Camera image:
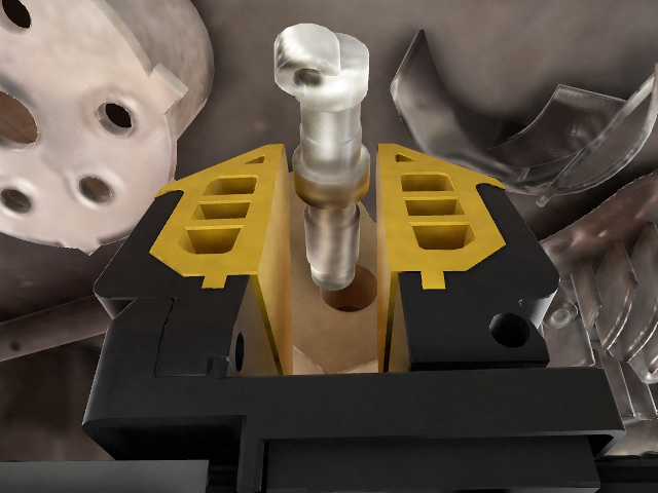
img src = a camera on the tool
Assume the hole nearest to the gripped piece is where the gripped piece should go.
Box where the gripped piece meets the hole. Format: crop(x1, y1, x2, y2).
crop(200, 150, 430, 380)
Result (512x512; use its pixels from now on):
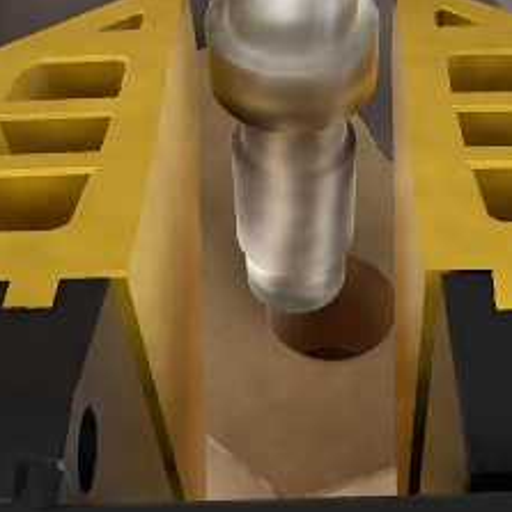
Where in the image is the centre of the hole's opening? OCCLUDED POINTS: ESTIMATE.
(331, 305)
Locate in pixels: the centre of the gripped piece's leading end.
(295, 276)
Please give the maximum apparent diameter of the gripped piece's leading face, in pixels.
97 px
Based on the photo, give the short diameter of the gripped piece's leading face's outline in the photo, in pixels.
77 px
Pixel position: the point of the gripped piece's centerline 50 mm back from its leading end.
(293, 16)
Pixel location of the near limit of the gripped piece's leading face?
(295, 316)
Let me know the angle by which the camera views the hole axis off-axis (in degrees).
35 deg
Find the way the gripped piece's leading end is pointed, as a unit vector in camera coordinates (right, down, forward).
[0.01, 0.64, 0.77]
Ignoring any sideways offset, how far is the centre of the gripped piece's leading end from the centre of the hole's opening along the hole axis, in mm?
3.0 mm
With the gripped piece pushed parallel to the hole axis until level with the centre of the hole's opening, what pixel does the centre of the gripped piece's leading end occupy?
(296, 288)
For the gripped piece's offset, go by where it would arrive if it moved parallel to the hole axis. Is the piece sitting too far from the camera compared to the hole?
Yes
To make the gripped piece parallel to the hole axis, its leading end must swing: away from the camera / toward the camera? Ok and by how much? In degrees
0 deg
